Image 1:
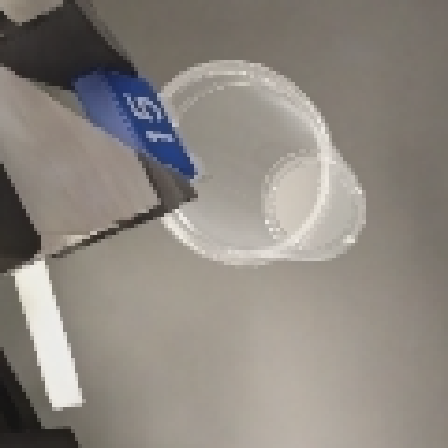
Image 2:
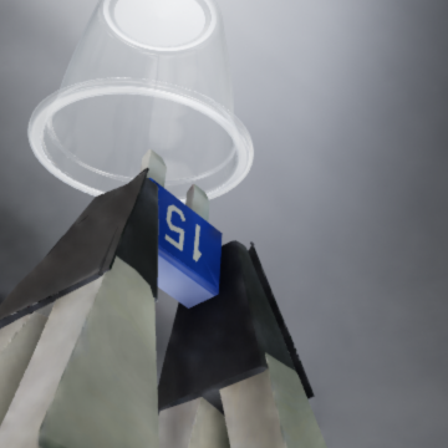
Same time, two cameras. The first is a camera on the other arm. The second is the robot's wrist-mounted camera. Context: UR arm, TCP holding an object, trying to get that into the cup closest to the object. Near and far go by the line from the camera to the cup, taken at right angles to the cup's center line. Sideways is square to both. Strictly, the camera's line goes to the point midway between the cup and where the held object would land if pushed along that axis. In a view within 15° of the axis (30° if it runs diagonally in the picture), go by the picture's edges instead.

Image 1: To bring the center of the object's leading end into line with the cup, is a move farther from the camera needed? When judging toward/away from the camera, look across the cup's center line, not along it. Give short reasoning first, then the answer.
Image 1: leading end at (193, 142), cup at (235, 163)
Image 2: leading end at (177, 171), cup at (139, 152)
Let g be the gap along the axis, d the offset away from image 1's camera, and s the offset downward in image 1
s ≈ 0.4 mm
In image 1 it looks 8.2 mm out along the axis: 0.53 g + 0.85 d = 8.2
In image 2 it looks 2.5 mm out along the axis: 0.85 g - 0.01 d - 0.52 s = 2.5
Solving: g = 3.3 mm, d = 7.6 mm
Final answer: No

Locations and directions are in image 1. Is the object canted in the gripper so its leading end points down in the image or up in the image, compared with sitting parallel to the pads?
Up

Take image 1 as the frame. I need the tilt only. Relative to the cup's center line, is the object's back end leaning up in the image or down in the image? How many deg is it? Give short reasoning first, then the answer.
Leading end at (193, 142)
20 mm back along its center line: (124, 128)
If it were straight, that would be at (130, 107)
The difference has a component of 20.7 px down in the image
At about 5.09 px/mm, that's 20.7 / 5.09 = 4.1 mm
Its back end leans asin(4.1 / 20) = 12° that way, so its leading end points up in the image
Final answer: Down, 12°

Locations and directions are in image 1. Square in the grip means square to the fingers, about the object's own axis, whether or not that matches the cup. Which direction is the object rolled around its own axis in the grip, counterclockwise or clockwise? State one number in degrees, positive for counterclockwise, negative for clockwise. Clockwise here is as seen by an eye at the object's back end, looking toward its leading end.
+1
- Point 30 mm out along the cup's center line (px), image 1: (143, 113)
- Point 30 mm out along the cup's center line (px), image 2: (117, 302)
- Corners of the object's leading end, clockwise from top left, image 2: (145, 149), (151, 145), (208, 192), (203, 195)
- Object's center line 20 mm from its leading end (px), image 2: (167, 257)
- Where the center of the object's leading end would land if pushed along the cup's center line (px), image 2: (179, 156)
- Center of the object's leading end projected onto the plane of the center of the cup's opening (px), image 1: (202, 147)

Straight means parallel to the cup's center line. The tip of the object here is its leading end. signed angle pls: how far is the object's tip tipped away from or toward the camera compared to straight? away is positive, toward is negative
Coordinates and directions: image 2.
+12°

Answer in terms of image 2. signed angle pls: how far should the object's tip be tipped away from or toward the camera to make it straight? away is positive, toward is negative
-12°
